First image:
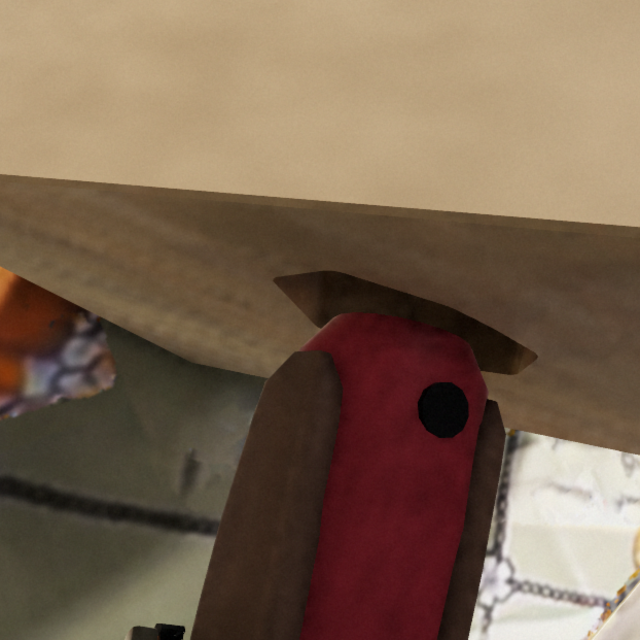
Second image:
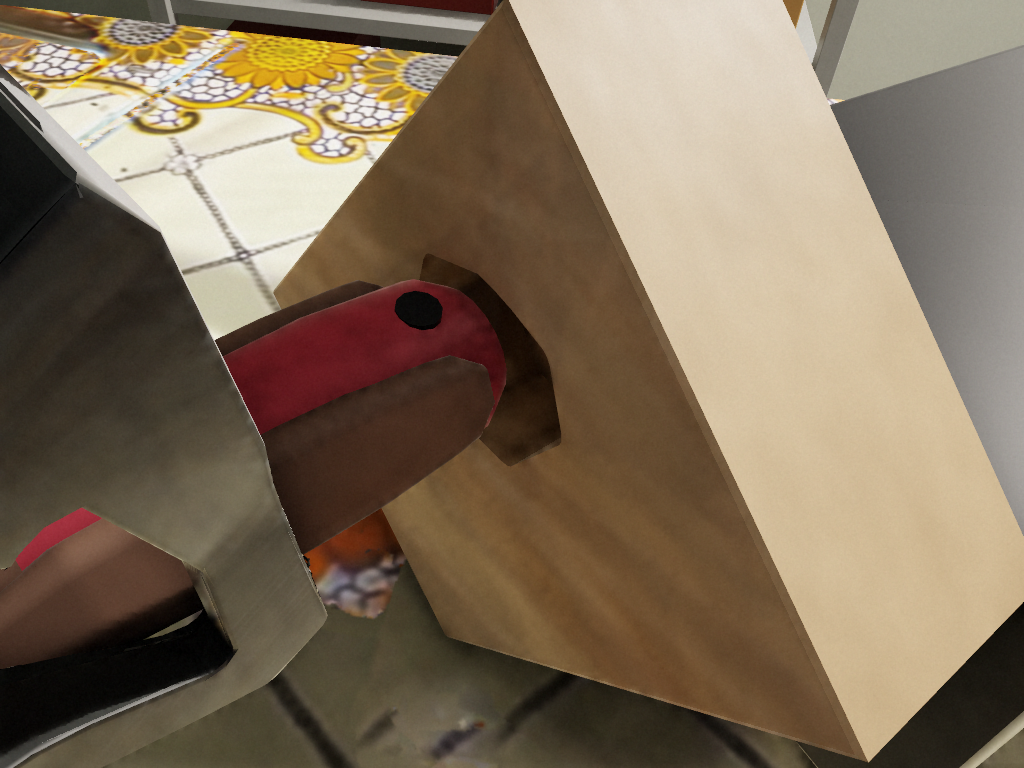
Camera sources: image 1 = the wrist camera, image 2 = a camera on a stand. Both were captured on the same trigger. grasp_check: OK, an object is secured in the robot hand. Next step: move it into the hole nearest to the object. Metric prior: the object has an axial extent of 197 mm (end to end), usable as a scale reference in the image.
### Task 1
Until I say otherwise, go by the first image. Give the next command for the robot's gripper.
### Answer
Swing the object's tail end 4 degrees left, pivoting on its leading end. Move the object 4.3 mm away from the camera. Then slide it straight in.
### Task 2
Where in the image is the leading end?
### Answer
(403, 329)
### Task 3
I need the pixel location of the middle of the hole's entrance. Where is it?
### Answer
(402, 328)
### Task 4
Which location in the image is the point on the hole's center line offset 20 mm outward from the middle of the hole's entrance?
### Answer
(356, 480)
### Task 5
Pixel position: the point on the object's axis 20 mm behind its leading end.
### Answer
(367, 491)
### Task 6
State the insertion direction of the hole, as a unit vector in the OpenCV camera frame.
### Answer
[0.26, -0.90, 0.34]
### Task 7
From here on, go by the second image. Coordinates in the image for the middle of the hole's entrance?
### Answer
(482, 363)
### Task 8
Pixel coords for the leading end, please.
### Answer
(470, 341)
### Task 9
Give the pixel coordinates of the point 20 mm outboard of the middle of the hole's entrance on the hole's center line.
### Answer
(366, 422)
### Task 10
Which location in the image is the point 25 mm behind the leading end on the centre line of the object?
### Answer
(324, 419)
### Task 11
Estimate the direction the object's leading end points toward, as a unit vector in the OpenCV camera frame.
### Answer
[0.74, -0.43, 0.51]
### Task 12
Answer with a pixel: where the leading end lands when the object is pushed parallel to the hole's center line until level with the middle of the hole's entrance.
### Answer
(477, 338)
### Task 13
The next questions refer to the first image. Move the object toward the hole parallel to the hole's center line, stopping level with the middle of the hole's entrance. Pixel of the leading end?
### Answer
(406, 320)
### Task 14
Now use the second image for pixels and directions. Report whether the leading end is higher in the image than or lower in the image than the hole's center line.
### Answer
higher
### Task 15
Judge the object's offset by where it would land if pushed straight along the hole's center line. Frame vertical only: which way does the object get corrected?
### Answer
Toward the bottom
